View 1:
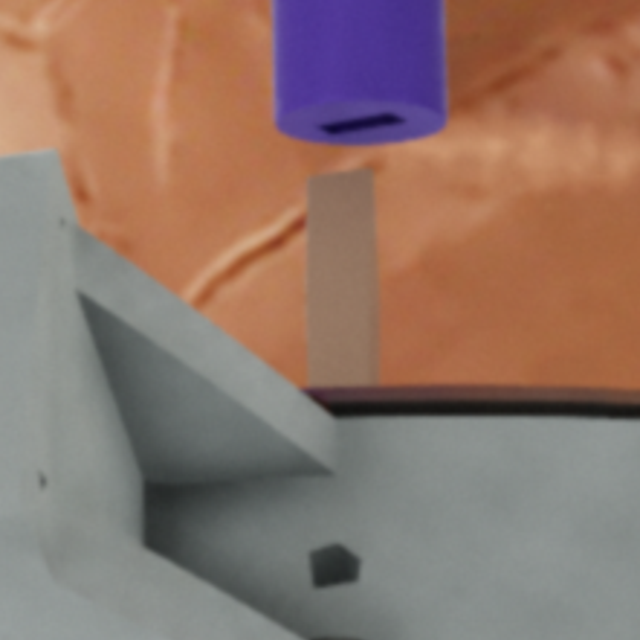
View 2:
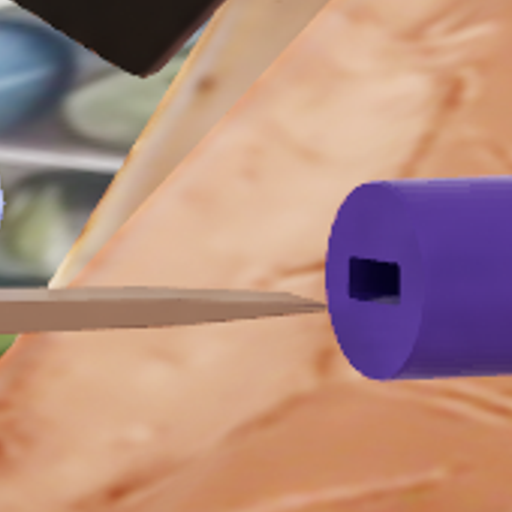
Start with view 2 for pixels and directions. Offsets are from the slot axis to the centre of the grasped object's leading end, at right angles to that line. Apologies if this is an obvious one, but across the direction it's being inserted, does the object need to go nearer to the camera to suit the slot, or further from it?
nearer

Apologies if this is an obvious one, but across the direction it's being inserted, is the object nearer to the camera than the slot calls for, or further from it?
further

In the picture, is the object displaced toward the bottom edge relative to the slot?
Yes

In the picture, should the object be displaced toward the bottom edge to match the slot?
No

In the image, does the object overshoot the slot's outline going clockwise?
Yes.
